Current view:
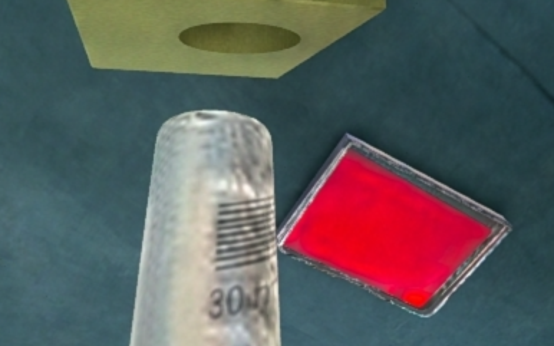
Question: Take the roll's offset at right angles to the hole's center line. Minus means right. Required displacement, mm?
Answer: -7.2 mm
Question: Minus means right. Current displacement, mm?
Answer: 7.2 mm
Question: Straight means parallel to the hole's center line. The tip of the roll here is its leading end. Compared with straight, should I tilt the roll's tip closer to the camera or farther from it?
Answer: Closer to the camera.
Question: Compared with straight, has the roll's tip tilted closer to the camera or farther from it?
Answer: Farther from the camera.
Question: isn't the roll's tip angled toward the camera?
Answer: no
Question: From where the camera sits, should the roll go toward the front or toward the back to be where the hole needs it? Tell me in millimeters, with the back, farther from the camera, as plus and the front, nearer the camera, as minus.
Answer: -5.9 mm
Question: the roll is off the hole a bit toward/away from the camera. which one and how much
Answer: away, 5.9 mm
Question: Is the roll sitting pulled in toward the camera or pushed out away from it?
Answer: Pushed out away from the camera, 5.9 mm.
